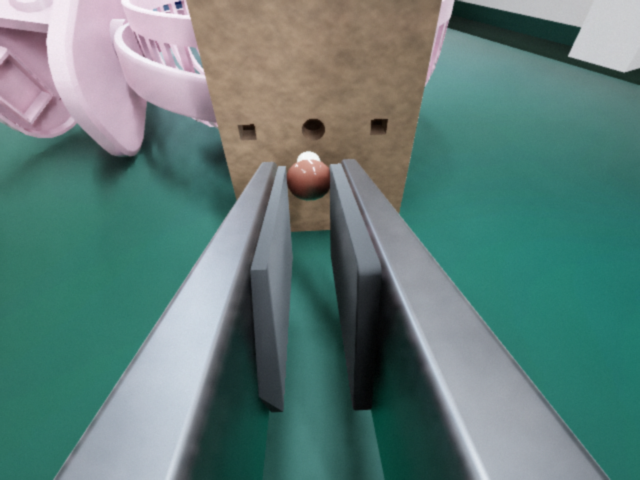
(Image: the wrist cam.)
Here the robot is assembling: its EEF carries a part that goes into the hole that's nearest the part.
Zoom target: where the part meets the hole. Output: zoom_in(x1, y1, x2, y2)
zoom_in(240, 100, 360, 220)
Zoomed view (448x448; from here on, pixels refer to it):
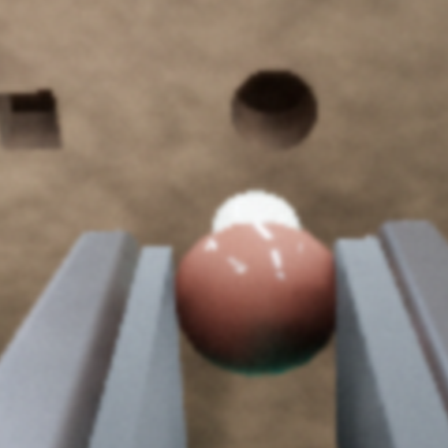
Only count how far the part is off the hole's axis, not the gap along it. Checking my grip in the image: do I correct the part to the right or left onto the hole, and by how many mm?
Right, 2 mm
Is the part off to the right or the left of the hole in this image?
The left
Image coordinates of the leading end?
(256, 232)
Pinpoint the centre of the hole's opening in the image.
(274, 111)
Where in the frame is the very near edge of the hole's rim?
(271, 68)
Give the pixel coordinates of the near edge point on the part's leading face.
(253, 192)
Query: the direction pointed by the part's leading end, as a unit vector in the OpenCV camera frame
[-0.05, -0.70, 0.71]
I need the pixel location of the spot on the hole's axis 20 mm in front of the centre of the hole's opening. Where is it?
(283, 232)
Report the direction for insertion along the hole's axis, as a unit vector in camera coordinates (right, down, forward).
[-0.05, -0.71, 0.71]
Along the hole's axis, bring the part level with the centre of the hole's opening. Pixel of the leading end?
(250, 113)
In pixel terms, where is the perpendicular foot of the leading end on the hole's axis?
(282, 229)
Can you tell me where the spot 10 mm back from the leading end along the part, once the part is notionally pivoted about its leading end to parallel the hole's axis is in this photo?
(259, 307)
